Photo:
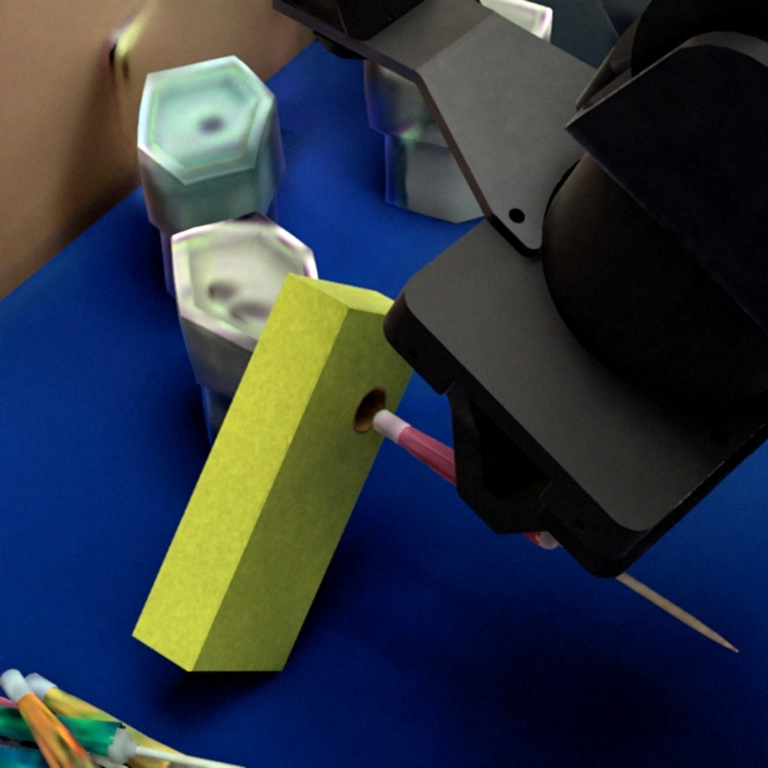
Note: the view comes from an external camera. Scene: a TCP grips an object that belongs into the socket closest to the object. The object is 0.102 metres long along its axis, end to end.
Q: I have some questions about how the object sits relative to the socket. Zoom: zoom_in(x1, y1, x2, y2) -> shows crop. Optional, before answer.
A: zoom_in(310, 360, 460, 510)
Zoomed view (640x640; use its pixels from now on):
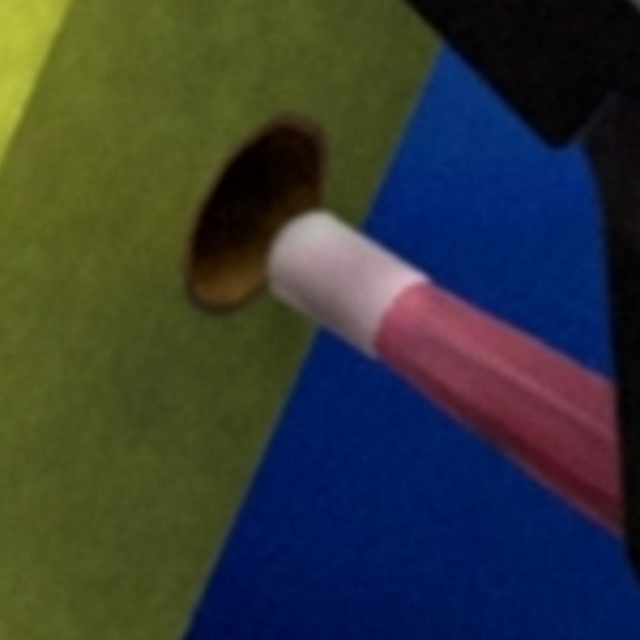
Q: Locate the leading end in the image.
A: (285, 244)
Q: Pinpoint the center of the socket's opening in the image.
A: (255, 214)
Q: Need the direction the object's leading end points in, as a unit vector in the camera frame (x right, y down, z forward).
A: [-0.76, -0.49, 0.44]
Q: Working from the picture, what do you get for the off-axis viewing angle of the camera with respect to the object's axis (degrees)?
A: 64.2
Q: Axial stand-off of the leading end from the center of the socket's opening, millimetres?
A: 2 mm
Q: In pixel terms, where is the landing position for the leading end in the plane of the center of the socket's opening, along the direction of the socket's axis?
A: (263, 231)
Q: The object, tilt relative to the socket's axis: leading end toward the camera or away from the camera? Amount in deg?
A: 4.0° toward
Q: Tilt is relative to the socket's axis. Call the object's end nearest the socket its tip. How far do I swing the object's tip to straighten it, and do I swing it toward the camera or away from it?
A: 4.0°, away from the camera
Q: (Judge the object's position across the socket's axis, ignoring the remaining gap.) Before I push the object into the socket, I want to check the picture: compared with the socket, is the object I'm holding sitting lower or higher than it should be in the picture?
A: lower
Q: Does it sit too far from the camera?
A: Yes.
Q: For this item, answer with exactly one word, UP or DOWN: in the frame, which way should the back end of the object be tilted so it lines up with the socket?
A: UP
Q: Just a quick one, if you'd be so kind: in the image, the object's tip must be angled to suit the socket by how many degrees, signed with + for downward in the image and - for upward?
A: +3.6°
